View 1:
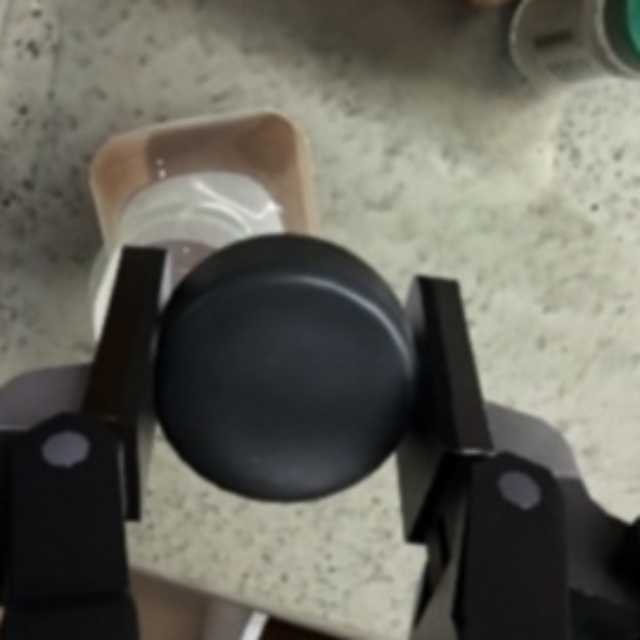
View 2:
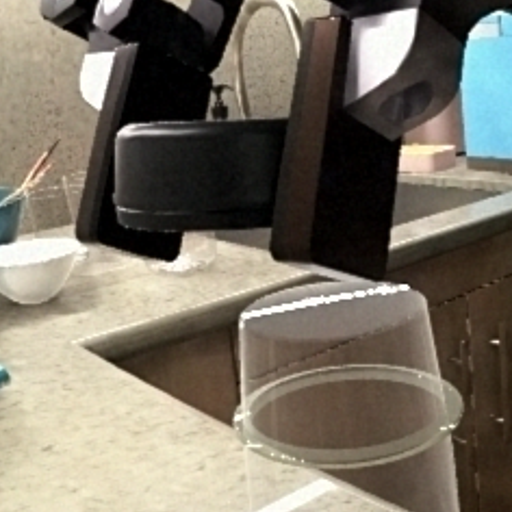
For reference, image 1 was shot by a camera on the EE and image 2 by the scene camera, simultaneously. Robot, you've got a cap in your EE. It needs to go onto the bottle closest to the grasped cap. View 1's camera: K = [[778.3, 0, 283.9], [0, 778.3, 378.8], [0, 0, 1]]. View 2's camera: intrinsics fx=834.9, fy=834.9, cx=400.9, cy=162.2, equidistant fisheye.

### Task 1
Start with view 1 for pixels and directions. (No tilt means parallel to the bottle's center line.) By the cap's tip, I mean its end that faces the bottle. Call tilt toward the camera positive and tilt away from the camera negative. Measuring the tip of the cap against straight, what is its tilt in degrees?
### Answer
+6°
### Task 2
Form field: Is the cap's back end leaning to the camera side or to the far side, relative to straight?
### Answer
The back end leans 6° to the far side.
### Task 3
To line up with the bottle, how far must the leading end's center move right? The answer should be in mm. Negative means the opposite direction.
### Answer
-17.5
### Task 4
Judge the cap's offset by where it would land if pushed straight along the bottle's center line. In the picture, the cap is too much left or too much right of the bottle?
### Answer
Too much right
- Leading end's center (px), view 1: (282, 352)
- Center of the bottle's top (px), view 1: (180, 326)
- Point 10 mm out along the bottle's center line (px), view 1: (174, 343)
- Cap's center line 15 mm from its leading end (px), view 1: (285, 394)
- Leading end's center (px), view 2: (233, 216)
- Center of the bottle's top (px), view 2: (332, 306)
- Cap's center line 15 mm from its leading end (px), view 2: (229, 128)
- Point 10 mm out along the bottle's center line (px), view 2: (326, 247)
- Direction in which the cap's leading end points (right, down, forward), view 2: [0.03, 1.00, 0.05]
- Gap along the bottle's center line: 14.7 mm
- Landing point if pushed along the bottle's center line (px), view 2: (243, 299)
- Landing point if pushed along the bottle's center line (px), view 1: (280, 326)
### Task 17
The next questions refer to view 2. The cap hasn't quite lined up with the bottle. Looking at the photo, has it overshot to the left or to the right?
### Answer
It has overshot to the left.
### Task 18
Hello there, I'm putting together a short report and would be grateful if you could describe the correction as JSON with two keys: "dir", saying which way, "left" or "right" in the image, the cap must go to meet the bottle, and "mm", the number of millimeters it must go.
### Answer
{"dir": "right", "mm": 14.8}
